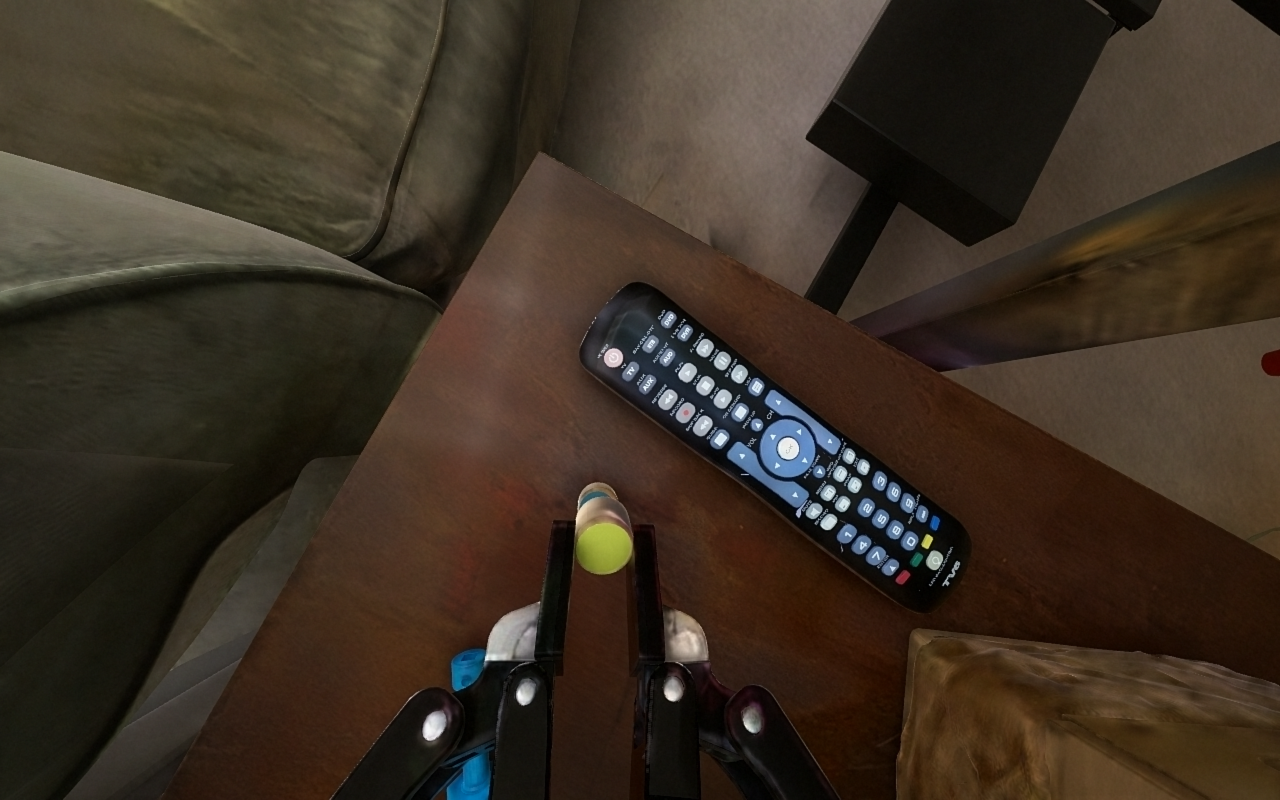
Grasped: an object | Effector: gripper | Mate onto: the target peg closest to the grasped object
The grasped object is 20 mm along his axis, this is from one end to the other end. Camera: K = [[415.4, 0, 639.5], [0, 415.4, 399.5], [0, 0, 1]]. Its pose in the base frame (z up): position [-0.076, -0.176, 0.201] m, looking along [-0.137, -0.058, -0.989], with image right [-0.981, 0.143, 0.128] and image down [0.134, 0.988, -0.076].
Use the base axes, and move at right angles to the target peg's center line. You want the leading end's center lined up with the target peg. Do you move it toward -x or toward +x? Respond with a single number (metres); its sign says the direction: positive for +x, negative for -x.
0.0004
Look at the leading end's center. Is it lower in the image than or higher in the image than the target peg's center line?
Higher
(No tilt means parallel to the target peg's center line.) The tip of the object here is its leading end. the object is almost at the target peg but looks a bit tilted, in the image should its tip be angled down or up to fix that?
its tip should be angled down.
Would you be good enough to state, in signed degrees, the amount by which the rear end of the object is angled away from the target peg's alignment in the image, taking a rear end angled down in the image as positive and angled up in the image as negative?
+11°
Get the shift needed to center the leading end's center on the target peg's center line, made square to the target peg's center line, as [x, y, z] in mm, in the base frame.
[0.4, 1.7, 0.0]
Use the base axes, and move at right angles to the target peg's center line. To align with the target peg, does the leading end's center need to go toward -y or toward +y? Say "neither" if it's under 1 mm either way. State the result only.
+y
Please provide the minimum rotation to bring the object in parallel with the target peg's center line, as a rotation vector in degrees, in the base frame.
[11, -2, 0]
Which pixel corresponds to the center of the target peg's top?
(599, 508)
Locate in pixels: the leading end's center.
(602, 521)
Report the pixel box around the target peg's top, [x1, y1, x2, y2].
[577, 487, 620, 530]
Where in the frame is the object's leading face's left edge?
(575, 521)
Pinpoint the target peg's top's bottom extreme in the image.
(598, 530)
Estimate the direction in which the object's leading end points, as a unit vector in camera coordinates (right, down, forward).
[-0.12, -0.11, 0.99]
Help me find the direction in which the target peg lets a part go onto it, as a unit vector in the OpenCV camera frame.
[-0.13, 0.08, 0.99]
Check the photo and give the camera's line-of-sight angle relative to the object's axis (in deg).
23°
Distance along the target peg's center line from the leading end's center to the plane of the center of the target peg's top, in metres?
Hard to tell when looking along the axis: roughly 0.0250 to 0.0440 m. A look from the side would settle it.
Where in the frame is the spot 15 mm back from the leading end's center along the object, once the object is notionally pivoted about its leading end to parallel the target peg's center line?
(604, 531)
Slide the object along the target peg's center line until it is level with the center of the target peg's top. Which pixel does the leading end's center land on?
(599, 504)
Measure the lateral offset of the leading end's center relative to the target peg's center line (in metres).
0.0018 m
